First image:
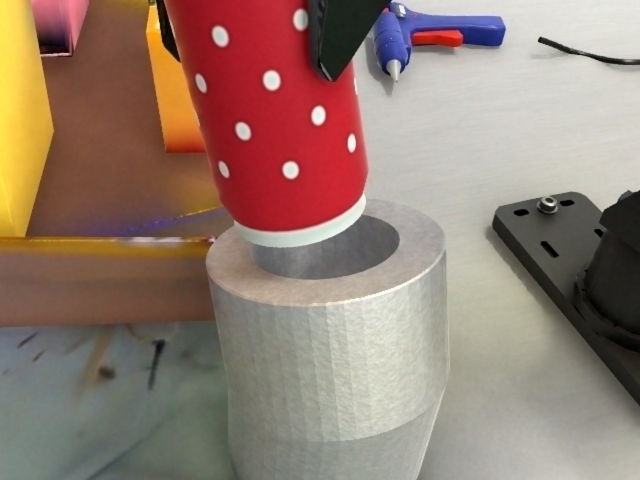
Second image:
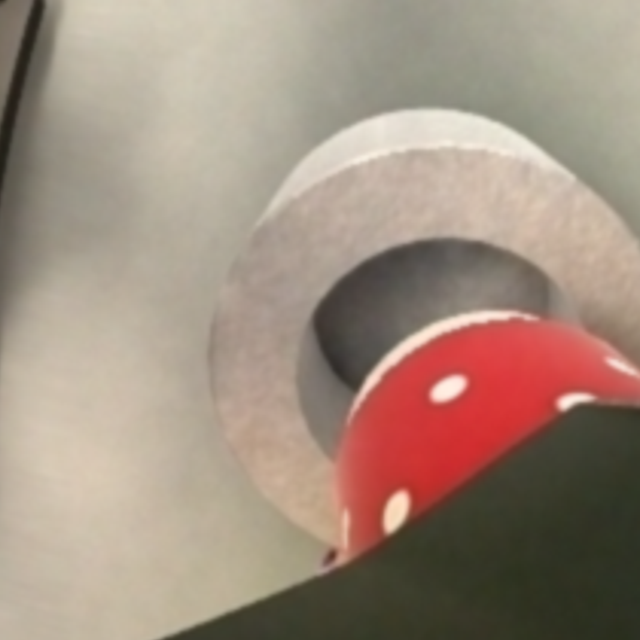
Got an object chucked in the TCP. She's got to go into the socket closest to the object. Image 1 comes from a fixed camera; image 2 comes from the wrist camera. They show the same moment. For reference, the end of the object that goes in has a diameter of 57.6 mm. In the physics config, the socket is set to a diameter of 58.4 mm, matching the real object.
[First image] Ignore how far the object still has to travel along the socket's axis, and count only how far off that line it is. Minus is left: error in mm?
-8.2 mm
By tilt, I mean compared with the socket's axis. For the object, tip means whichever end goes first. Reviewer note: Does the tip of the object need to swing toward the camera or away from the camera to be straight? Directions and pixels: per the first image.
The tip needs to swing 7° toward the camera.
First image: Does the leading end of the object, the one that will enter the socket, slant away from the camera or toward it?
away
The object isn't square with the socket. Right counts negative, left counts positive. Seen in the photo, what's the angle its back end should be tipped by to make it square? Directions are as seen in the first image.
-4°
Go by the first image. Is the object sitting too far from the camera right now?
Yes
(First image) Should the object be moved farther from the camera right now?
No
